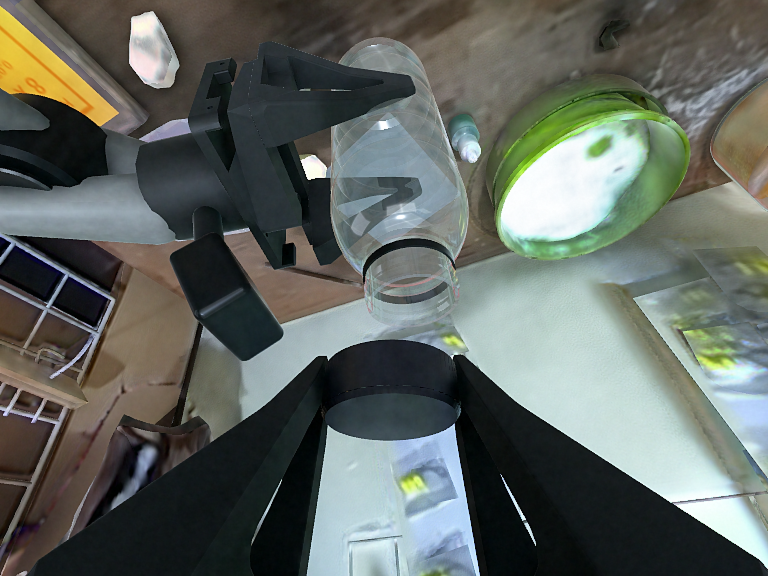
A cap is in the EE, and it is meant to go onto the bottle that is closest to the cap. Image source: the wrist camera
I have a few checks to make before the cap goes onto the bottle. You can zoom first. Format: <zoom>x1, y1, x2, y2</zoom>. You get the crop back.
<zoom>210, 90, 610, 490</zoom>
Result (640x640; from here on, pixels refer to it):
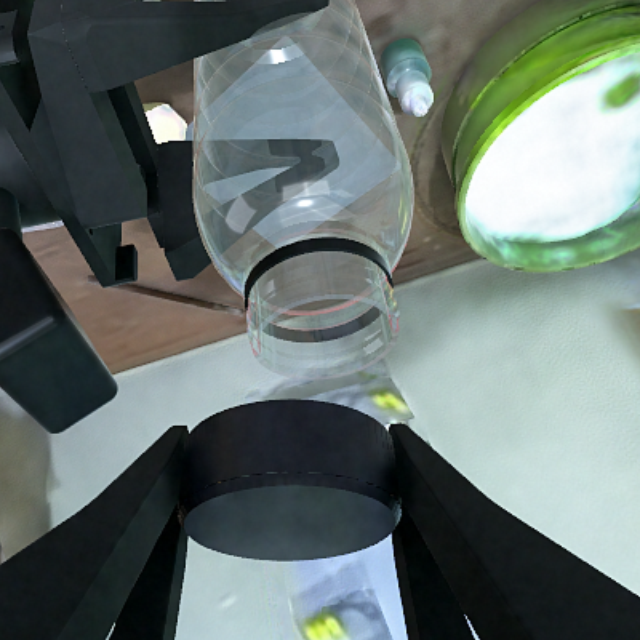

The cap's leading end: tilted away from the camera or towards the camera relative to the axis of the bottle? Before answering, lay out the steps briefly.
If it were straight, the cap would be seen about 66° from end-on
It's seen about 64° from end-on
Its back end leans 66 - 64 = 2° towards the camera, so its leading end points away from the camera
Answer: away

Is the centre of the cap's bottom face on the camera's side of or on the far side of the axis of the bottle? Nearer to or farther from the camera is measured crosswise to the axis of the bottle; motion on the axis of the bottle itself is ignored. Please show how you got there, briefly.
Leading end at (288, 453), bottle at (325, 341)
Gap along the axis ≈ 36.2 mm
Pushed straight on, it lands at (273, 301)
Its miss has a component of 46.1 px towards the camera
Scale that way ≈ 2.51 px/mm
Offset = 46.1 / 2.51 = 18.4 mm
Answer: camera's side

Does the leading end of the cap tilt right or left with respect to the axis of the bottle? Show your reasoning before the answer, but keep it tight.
Leading end at (288, 453)
10 mm back along its center line: (289, 505)
If it were straight, that would be at (293, 506)
The difference has a component of 3.7 px left
At about 5.69 px/mm, that's 3.7 / 5.69 = 0.7 mm
Its back end leans asin(0.7 / 10) = 4° that way, so its leading end points right
Answer: right

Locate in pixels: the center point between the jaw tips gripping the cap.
(288, 448)

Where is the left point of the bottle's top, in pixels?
(251, 350)

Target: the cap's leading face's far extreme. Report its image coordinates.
(296, 494)

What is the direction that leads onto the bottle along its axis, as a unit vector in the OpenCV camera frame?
[-0.08, -0.79, 0.60]

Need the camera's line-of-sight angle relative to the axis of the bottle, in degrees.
56°
